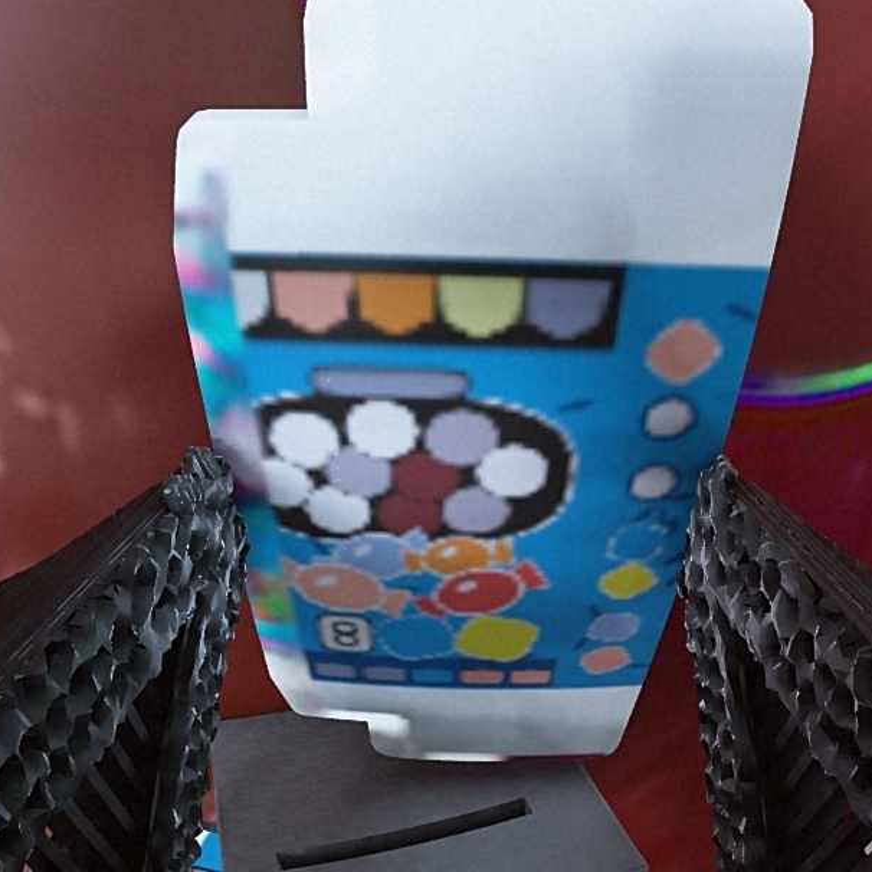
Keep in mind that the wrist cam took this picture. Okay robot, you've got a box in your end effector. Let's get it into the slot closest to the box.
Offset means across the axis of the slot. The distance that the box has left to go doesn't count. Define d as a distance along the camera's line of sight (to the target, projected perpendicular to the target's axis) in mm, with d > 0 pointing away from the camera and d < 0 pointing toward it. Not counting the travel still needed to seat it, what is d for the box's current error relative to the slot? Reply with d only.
13.2
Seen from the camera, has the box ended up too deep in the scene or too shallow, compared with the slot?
Too deep
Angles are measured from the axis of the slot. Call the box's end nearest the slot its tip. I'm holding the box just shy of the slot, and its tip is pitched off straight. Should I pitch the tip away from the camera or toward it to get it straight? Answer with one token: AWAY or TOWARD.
TOWARD
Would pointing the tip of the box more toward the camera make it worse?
No
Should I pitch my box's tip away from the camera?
No.
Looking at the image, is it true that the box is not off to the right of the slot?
No
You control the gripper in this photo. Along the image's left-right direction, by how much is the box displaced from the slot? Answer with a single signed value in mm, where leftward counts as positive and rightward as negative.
-18.4 mm
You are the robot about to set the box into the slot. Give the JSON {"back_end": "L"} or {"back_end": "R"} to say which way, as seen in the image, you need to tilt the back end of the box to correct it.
{"back_end": "L"}
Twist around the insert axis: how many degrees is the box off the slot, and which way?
18.0°, clockwise
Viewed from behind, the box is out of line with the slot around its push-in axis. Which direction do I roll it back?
Counterclockwise
